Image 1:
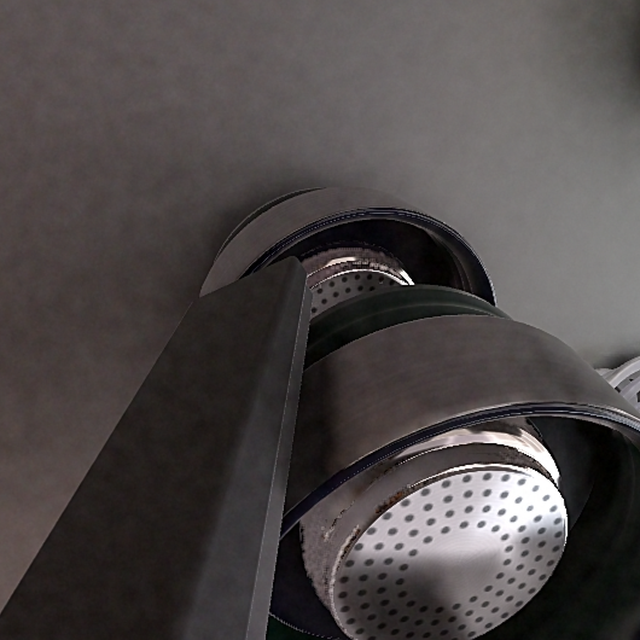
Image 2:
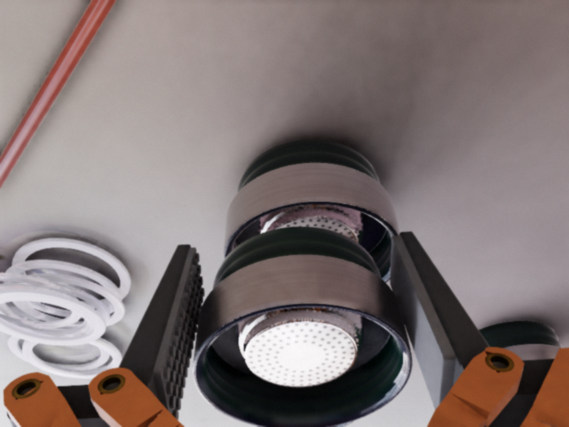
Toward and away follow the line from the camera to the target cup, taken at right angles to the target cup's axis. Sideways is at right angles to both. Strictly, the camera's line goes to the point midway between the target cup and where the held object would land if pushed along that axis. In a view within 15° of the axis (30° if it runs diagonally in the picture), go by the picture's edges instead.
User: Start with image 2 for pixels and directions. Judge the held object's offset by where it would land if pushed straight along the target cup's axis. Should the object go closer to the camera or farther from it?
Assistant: Farther

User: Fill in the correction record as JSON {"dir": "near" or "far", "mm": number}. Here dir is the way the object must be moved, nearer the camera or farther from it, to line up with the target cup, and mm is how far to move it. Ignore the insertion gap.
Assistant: {"dir": "far", "mm": 1}

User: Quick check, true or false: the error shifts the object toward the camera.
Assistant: True

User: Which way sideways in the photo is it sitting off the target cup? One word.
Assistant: left

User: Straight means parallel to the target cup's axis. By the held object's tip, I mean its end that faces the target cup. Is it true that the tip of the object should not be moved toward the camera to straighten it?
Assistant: No

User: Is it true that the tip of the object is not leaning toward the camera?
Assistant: Yes

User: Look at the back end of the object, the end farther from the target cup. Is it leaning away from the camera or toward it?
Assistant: Toward it
